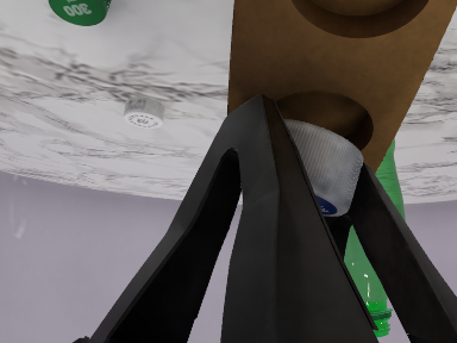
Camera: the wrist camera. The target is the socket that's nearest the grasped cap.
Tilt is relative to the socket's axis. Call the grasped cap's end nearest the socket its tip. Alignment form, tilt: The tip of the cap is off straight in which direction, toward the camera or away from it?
The tip is off straight by 16° toward the camera.
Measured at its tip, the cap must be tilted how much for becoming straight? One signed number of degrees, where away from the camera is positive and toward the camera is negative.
+16°
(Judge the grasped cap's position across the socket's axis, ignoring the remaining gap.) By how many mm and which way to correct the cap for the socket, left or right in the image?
2.0 mm right
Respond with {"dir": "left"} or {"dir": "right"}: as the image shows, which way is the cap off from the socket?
{"dir": "left"}
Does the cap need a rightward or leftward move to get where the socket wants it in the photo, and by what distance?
Rightward, 2.0 mm
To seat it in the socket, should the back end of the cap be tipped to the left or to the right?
right
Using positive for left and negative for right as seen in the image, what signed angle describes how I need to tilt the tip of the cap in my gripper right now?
15°
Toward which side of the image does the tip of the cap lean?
Right
